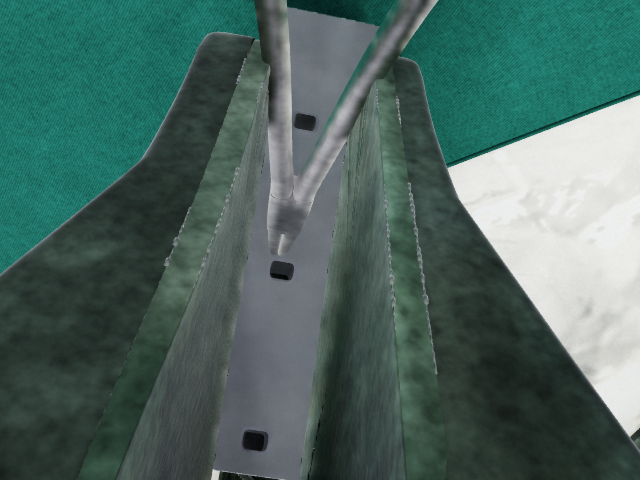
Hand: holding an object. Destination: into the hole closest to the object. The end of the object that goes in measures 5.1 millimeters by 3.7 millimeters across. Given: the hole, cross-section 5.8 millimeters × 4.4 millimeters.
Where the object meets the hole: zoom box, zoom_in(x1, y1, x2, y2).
zoom_in(190, 170, 330, 310)
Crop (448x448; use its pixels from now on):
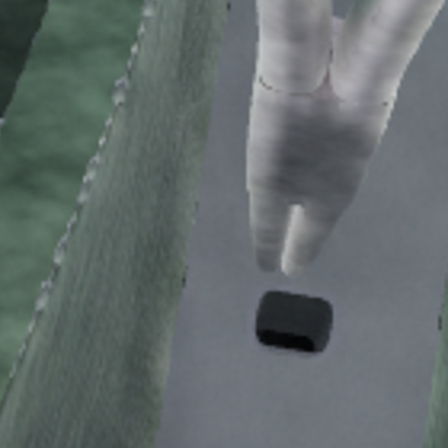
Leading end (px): (281, 261)
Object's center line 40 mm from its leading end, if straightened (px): (359, 41)

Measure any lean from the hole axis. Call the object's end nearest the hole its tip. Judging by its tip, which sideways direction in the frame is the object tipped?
Right

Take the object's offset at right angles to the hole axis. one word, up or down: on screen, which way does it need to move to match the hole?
up

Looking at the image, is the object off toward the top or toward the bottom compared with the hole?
It's off toward the bottom of the image.
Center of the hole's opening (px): (294, 321)
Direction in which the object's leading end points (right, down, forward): [-0.12, 0.28, 0.95]
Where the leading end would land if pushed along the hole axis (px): (246, 358)
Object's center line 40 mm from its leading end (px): (337, 43)
